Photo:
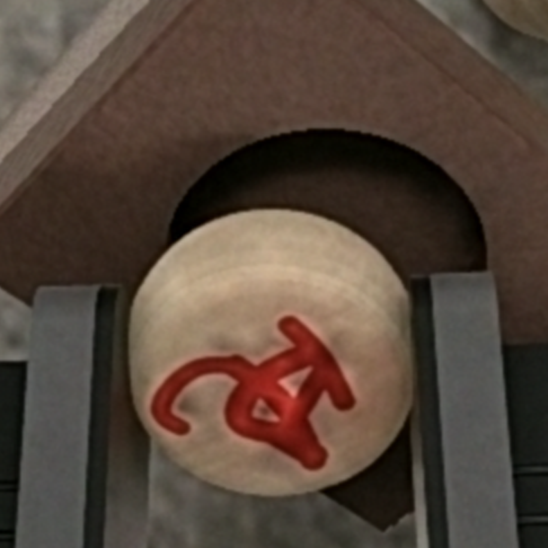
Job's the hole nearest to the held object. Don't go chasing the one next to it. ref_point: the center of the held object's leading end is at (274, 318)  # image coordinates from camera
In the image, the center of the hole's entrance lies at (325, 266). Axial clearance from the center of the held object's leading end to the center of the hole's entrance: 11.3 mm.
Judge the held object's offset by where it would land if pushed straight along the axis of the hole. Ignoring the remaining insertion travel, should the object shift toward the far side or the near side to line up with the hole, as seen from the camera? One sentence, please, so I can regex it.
It should shift toward the far side.
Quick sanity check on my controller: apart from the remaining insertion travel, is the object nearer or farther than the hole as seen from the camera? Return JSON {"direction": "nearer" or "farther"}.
{"direction": "nearer"}
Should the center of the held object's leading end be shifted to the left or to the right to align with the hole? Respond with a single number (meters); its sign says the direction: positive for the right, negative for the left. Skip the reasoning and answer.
+0.0046
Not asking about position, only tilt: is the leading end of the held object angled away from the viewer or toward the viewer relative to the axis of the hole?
Away
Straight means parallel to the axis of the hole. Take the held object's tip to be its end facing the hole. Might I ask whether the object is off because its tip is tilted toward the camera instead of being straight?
No
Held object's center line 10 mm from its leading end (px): (271, 385)
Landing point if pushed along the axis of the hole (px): (277, 242)
